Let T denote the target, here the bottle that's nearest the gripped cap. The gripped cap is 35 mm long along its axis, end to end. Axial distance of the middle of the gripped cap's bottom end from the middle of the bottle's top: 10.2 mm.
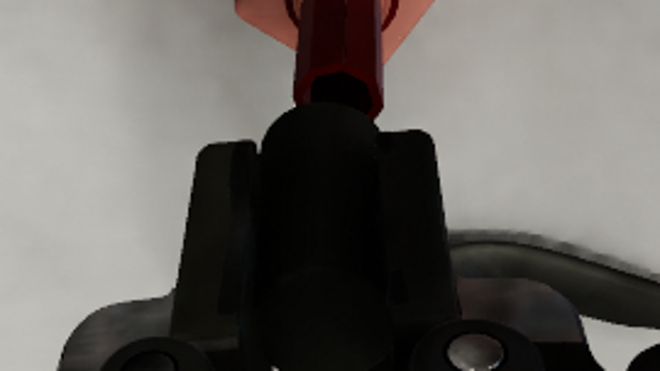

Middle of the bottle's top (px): (338, 101)
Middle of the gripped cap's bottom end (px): (323, 154)
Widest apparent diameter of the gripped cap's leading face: 127 px
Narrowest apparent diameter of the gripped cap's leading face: 105 px
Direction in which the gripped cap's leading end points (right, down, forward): [0.00, -0.53, 0.85]
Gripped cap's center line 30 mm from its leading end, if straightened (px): (316, 299)
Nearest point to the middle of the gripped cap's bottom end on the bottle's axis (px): (336, 140)

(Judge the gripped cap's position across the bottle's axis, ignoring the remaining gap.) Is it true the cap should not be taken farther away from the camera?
Yes

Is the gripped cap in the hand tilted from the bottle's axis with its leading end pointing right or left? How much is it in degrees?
Left, 1°
